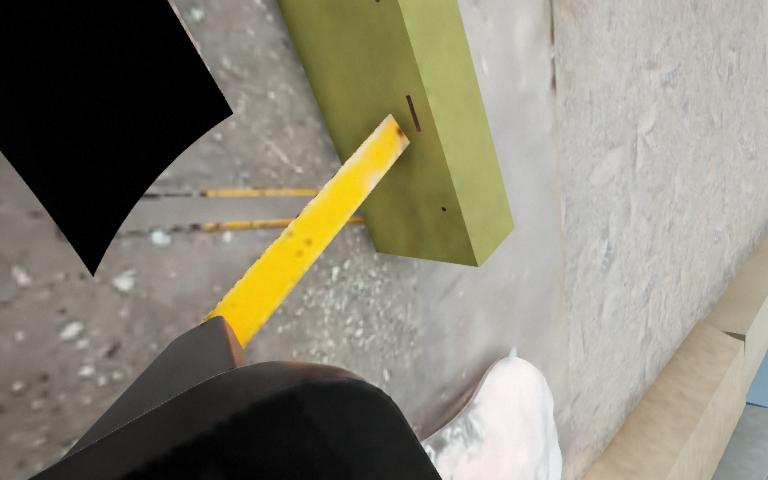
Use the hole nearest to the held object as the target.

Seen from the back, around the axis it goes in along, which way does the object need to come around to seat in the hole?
Clockwise
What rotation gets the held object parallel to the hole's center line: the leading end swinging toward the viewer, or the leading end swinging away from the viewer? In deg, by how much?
7.6 degrees toward
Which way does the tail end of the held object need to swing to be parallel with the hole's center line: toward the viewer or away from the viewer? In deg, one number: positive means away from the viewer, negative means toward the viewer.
7.6
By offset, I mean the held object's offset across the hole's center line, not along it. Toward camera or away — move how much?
6 mm toward the camera.
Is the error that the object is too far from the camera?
Yes
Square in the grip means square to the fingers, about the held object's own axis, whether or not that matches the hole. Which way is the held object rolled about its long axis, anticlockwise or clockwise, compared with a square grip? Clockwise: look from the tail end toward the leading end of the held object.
anticlockwise
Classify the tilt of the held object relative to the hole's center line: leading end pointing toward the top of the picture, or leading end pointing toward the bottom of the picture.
up
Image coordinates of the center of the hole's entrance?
(413, 113)
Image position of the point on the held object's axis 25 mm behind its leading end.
(364, 171)
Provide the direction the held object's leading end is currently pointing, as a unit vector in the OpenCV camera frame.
[0.43, -0.63, 0.64]
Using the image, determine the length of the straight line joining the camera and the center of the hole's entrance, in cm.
17.7 cm
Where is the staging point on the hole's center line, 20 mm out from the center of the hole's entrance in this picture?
(374, 141)
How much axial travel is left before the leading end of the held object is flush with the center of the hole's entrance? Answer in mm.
3 mm
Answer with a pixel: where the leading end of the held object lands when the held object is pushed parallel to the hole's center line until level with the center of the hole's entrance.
(405, 124)
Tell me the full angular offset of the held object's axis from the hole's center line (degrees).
12.0
